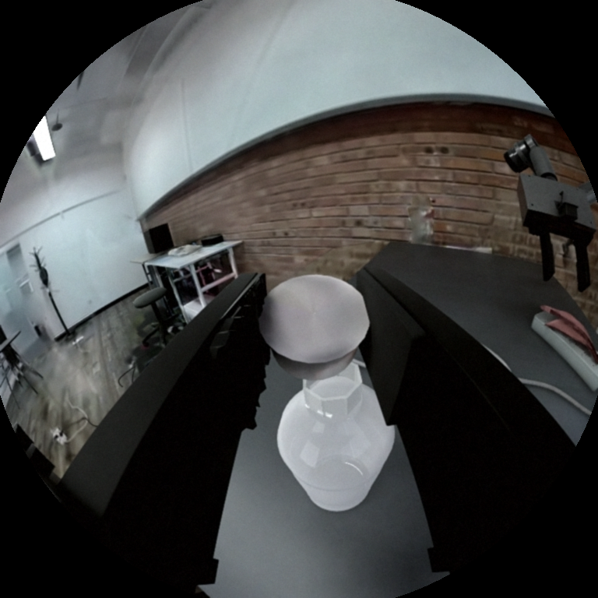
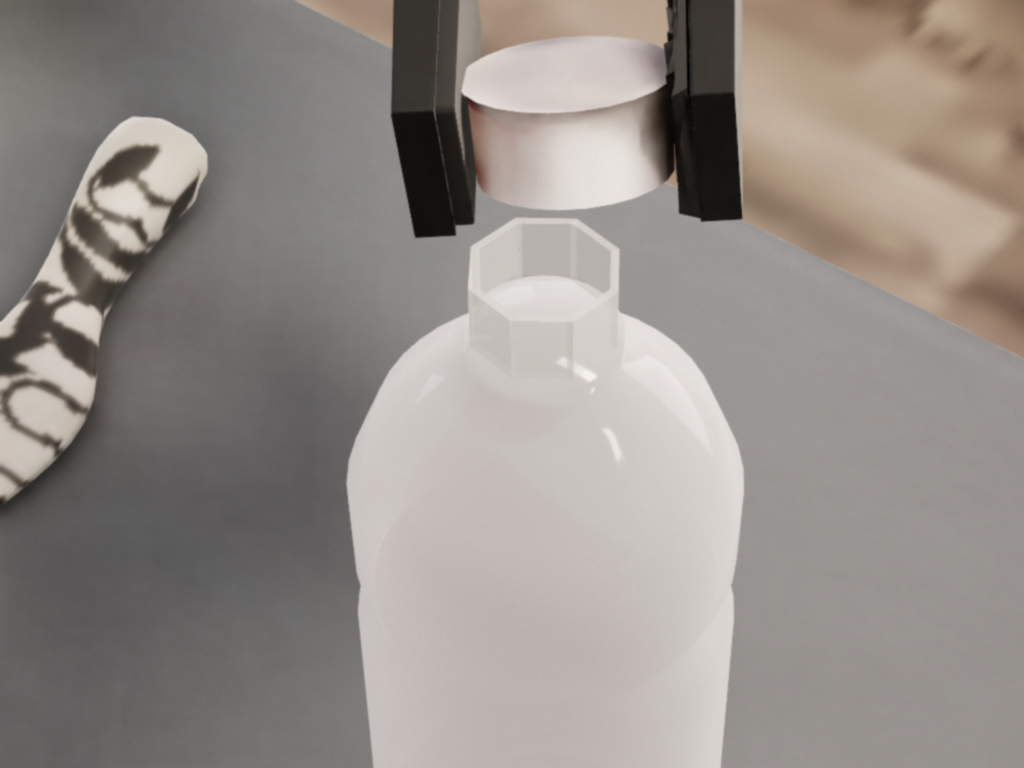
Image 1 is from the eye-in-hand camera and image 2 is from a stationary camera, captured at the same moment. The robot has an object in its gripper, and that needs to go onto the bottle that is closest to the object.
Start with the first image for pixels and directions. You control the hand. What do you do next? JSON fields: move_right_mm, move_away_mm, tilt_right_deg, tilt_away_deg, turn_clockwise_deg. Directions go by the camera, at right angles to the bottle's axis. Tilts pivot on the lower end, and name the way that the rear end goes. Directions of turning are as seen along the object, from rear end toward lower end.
{"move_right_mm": 5.2, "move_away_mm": 0.3, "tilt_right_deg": -5, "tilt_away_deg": 20, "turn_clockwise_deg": 0}
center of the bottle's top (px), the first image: (331, 376)
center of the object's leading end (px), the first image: (314, 340)
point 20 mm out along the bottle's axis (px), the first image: (328, 340)
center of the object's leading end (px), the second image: (576, 171)
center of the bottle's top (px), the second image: (544, 269)
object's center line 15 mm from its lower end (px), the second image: (568, 82)
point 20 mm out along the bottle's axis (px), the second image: (543, 178)
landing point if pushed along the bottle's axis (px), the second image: (575, 268)
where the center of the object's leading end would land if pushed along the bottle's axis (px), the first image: (319, 378)
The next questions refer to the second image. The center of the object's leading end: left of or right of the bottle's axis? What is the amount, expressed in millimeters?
right, 5.2 mm
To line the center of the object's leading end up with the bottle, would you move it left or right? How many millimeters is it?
left, 5.2 mm
